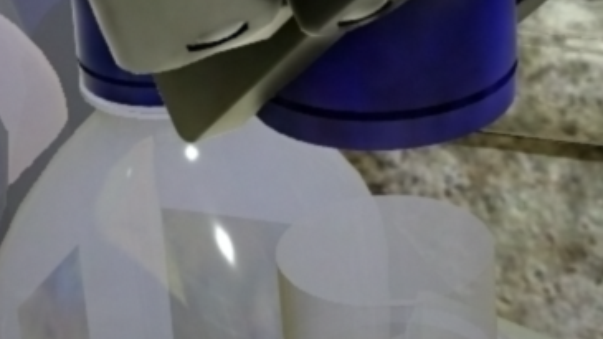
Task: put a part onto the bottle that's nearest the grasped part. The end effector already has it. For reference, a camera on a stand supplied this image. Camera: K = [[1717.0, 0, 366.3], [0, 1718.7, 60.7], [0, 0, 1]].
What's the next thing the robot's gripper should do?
It's lined up and straight, so slide it straight on.
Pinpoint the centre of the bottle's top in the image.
[384, 246]
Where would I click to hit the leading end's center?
[382, 89]
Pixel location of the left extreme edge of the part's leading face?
[246, 93]
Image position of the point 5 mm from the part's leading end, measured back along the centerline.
[380, 49]
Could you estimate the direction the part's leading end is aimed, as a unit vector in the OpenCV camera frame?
[0.03, 0.91, 0.42]
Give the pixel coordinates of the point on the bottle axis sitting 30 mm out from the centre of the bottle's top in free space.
[375, 13]
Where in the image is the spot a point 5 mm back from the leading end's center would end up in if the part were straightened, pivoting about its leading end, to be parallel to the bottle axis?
[380, 49]
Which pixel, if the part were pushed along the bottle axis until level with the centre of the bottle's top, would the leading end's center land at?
[388, 246]
